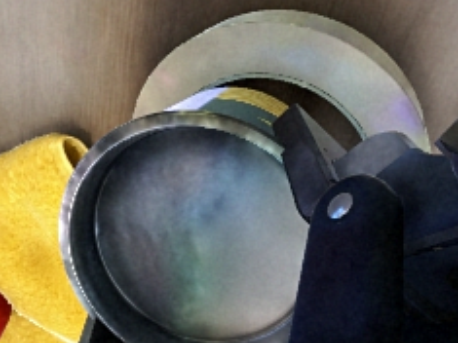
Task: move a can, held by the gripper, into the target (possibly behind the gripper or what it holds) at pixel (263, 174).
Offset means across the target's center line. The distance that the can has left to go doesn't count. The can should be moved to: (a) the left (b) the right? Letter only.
b
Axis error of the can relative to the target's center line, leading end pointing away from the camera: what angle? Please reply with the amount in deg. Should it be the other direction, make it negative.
+15
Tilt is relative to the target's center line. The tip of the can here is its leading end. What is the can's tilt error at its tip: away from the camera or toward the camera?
The tip is off by 15° away from the camera.
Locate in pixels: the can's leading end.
(232,175)
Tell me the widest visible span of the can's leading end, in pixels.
178 px
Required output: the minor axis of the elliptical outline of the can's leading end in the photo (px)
166 px
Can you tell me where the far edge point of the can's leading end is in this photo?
(199,246)
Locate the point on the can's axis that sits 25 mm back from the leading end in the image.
(219,203)
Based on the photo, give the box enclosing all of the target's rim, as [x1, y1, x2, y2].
[171, 77, 372, 253]
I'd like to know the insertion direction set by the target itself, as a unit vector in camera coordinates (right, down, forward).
[0.33, -0.44, 0.84]
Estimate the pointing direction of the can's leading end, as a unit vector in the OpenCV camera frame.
[0.20, -0.24, 0.95]
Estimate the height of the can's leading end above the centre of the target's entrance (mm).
10.9 mm
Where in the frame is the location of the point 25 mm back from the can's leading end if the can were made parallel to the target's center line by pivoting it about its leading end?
(208,218)
